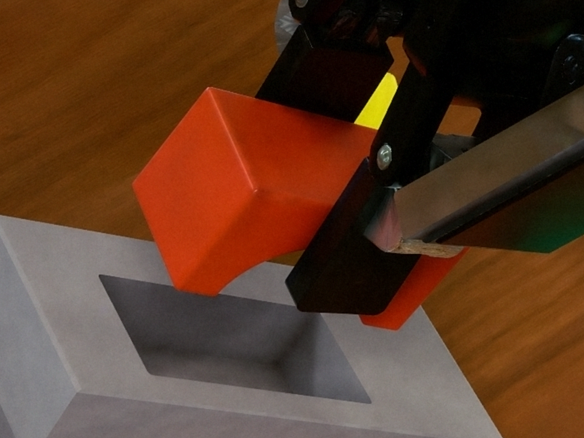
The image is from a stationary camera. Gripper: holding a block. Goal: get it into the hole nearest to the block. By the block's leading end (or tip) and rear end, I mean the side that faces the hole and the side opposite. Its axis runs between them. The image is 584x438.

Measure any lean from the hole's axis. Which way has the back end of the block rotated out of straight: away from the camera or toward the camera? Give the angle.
Toward the camera, 3°
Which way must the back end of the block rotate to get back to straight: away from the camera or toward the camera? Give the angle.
Away from the camera, 3°
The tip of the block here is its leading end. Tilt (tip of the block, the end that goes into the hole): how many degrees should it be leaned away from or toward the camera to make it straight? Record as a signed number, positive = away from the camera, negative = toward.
-3°
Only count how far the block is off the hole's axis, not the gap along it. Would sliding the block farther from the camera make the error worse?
No
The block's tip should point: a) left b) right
b
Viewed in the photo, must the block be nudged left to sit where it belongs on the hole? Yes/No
No
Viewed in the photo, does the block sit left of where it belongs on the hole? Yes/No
Yes
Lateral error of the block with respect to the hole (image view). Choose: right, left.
Left
